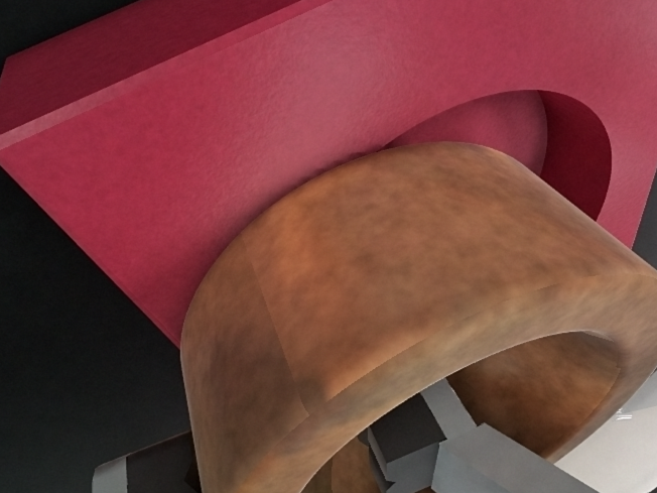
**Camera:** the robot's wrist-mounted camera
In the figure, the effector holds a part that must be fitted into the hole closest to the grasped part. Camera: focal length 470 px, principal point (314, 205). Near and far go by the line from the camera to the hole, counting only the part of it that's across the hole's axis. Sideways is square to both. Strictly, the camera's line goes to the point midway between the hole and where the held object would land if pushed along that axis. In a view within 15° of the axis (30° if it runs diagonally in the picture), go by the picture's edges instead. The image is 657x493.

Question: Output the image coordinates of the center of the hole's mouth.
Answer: (452, 267)
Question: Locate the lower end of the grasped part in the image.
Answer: (376, 306)
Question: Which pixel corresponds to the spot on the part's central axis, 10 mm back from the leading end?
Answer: (399, 346)
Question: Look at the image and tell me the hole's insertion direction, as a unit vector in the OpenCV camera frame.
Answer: [-0.36, -0.58, 0.73]
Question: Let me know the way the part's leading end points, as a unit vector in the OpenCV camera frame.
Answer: [-0.34, -0.59, 0.73]
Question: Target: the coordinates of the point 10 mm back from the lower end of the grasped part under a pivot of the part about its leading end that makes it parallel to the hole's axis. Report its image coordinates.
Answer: (400, 346)
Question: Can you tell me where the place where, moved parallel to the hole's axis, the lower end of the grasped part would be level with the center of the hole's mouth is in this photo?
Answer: (374, 303)
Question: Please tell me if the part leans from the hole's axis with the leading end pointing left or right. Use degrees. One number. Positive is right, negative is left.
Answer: +1
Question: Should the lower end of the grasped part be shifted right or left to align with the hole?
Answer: right
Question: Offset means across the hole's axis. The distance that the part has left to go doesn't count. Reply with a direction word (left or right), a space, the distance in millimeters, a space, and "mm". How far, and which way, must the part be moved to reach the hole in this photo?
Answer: right 17.6 mm
